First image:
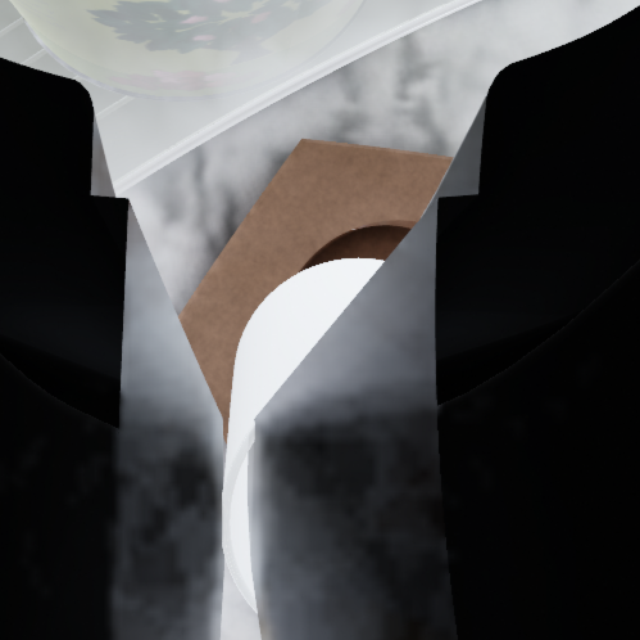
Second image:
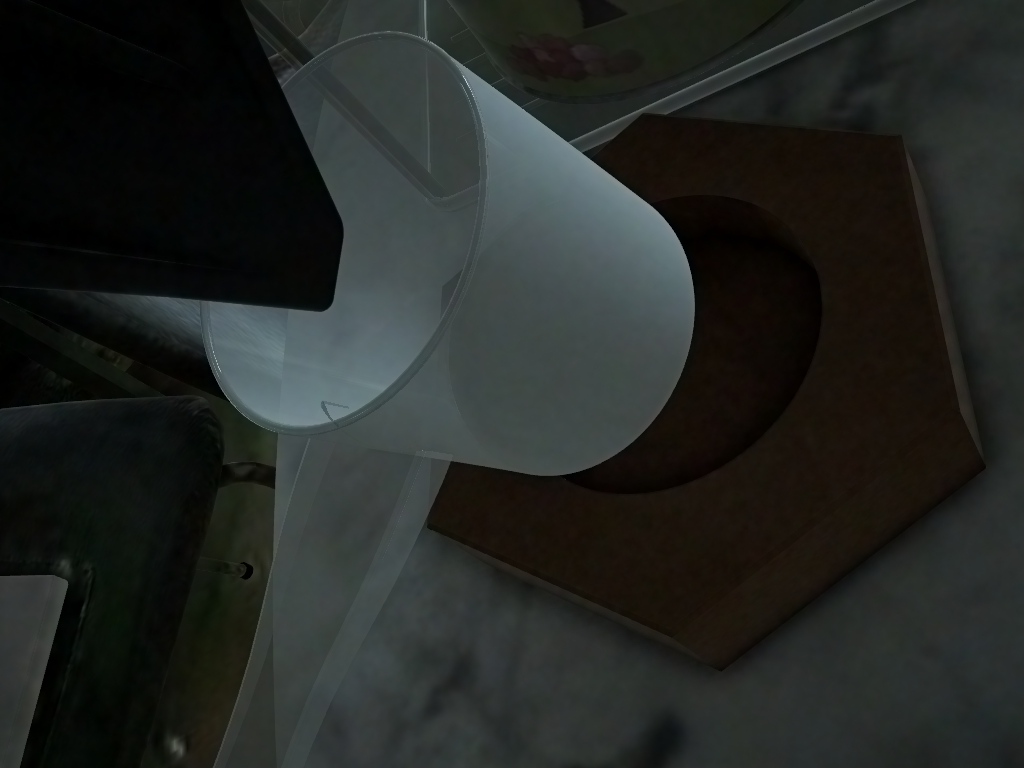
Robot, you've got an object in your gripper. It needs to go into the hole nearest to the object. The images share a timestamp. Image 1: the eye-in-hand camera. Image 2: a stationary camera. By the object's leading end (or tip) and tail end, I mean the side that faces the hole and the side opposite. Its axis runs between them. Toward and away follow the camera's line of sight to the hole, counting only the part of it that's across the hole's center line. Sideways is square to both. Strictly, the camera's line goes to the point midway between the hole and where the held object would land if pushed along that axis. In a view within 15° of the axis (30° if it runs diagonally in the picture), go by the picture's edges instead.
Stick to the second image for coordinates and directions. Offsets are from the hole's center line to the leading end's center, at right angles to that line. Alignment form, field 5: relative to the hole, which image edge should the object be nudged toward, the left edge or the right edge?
Right edge

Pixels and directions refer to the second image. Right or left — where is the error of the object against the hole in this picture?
Left

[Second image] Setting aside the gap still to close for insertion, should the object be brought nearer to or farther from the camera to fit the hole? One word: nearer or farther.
nearer

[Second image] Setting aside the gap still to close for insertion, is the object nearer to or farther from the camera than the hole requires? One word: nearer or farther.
farther

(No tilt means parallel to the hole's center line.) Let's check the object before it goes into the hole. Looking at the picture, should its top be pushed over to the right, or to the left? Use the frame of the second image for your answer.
Right

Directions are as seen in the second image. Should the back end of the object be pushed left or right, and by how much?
Right, 13°

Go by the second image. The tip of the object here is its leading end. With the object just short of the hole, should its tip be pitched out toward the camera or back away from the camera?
Out toward the camera

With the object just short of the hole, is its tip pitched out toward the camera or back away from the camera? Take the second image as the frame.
Back away from the camera

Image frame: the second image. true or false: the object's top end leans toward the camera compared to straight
true
